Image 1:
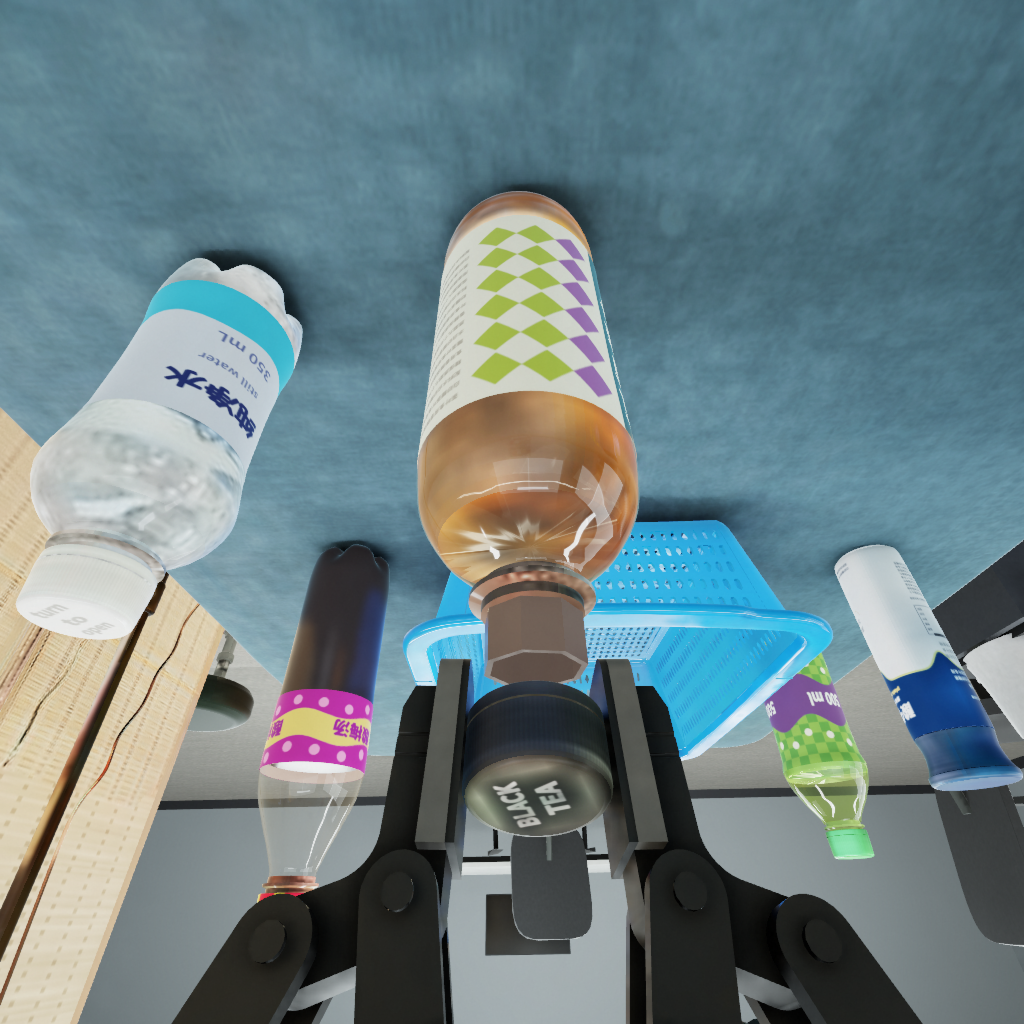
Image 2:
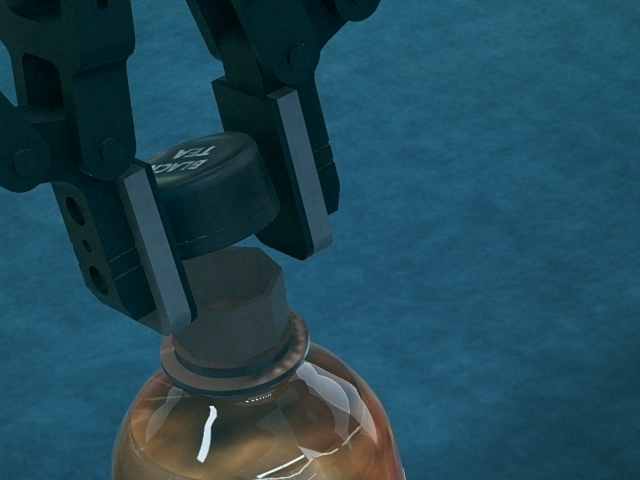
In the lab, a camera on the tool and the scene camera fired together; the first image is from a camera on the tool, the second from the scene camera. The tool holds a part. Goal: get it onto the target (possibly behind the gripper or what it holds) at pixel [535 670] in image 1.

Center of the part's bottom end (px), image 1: [534, 726]
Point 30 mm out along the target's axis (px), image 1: [541, 818]
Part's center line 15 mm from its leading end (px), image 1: [537, 794]
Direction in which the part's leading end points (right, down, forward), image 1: [0.00, -0.53, 0.85]
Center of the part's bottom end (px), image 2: [212, 230]
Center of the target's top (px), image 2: [223, 278]
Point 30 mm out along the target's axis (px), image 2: [203, 158]
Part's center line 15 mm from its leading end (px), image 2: [187, 164]
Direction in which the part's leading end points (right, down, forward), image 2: [0.33, 0.89, 0.31]
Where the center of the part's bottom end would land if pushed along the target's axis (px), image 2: [220, 279]
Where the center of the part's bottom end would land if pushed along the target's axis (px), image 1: [532, 670]
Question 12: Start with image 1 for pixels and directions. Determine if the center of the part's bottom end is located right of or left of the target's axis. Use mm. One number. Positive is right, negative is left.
-0.6
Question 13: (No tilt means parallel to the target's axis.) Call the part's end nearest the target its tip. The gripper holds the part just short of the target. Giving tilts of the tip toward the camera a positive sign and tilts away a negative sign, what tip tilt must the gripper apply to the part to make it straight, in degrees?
+20.1°
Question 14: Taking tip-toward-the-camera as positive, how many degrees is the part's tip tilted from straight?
-20.1 degrees
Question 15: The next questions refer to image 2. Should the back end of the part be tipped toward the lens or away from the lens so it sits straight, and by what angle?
Toward the lens, 17.0°
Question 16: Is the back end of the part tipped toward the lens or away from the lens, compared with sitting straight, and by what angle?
Away from the lens, 17.0°
